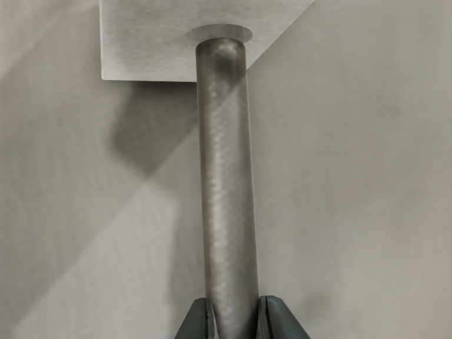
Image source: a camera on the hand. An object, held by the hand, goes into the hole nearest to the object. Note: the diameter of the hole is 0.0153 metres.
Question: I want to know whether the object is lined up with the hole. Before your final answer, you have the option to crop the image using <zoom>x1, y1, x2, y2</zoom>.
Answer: <zoom>100, 0, 350, 250</zoom>
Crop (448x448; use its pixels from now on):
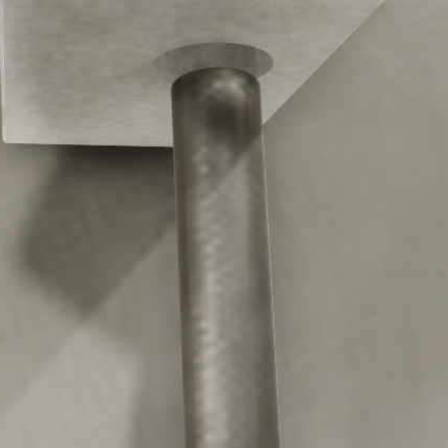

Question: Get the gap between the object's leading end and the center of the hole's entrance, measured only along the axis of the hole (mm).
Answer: 3.1

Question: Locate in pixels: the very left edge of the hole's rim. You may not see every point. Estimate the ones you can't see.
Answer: [151, 68]

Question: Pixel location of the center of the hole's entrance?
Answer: [212, 66]

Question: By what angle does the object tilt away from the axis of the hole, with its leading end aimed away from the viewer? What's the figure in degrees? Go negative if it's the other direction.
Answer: 5

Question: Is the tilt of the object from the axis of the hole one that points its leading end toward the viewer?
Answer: No

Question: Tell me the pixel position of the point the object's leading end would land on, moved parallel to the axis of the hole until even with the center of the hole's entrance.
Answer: [214, 58]

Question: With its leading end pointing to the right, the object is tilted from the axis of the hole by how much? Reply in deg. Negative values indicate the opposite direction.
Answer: 0

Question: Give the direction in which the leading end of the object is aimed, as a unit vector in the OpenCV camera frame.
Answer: [-0.05, -0.99, 0.16]

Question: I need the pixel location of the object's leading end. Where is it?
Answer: [215, 83]

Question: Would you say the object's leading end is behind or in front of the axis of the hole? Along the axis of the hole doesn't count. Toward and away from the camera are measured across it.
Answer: In front

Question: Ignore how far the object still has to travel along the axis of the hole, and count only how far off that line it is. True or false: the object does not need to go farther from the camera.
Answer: False

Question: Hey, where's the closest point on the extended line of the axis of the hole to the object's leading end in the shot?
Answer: [213, 90]

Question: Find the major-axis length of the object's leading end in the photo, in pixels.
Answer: 89

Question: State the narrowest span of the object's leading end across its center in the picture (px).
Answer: 37

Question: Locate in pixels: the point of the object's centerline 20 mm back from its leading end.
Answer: [223, 242]

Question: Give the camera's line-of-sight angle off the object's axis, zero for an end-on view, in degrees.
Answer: 66
